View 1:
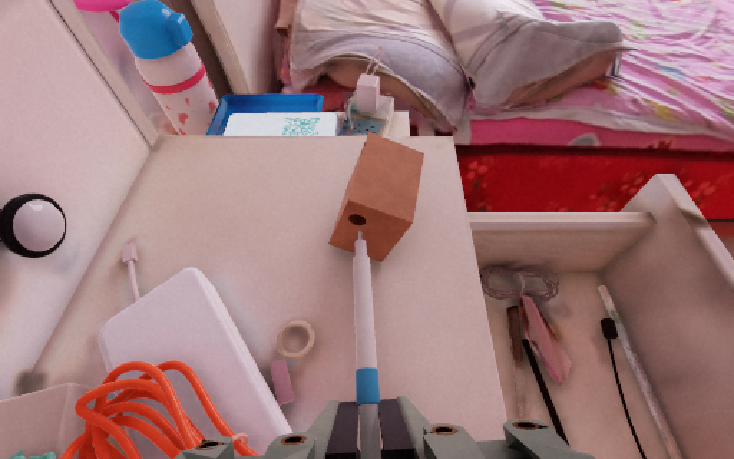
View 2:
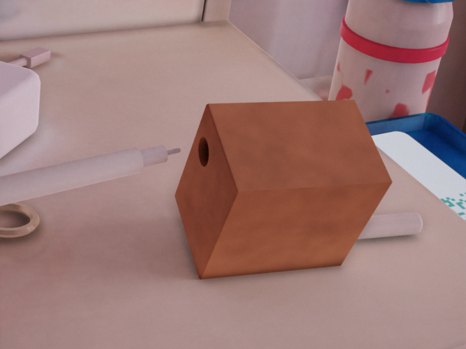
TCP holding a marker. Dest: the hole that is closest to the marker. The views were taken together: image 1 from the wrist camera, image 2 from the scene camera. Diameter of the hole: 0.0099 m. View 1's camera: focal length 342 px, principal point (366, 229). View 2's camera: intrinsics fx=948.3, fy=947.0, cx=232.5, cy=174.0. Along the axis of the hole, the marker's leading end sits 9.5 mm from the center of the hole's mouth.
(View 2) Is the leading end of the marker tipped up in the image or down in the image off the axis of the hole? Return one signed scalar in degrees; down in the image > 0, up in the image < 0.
-9

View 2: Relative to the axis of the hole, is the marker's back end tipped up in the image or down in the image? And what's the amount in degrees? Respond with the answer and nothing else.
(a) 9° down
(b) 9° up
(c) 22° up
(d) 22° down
a

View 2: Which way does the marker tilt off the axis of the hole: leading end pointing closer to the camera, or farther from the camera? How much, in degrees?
Farther, 12°

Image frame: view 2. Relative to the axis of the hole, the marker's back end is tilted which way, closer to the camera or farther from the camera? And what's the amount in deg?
Closer, 12°

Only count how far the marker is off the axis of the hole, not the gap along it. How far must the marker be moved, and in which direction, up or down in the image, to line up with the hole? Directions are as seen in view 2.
1.0 mm down

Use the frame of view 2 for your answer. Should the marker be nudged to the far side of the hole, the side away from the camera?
Yes

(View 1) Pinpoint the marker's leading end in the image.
(359, 231)

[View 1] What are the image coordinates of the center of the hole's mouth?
(357, 219)

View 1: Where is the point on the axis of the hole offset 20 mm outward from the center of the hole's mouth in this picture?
(348, 251)

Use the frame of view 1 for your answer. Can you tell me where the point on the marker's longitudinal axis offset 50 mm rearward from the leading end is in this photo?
(364, 328)

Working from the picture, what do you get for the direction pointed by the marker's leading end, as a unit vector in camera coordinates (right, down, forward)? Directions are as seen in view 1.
[-0.05, -0.83, 0.55]

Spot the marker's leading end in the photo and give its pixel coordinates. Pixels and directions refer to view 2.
(180, 149)

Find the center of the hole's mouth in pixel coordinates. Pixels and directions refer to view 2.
(203, 151)

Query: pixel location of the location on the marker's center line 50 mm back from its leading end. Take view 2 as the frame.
(32, 183)

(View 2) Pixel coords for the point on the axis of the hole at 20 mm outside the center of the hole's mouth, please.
(143, 154)

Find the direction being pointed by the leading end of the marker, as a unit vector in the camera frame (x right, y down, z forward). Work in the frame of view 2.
[0.82, -0.21, 0.54]

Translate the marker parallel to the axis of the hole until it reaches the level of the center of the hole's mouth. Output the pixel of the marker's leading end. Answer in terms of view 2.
(208, 148)

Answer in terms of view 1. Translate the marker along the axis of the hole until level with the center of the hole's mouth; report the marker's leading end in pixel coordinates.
(363, 216)
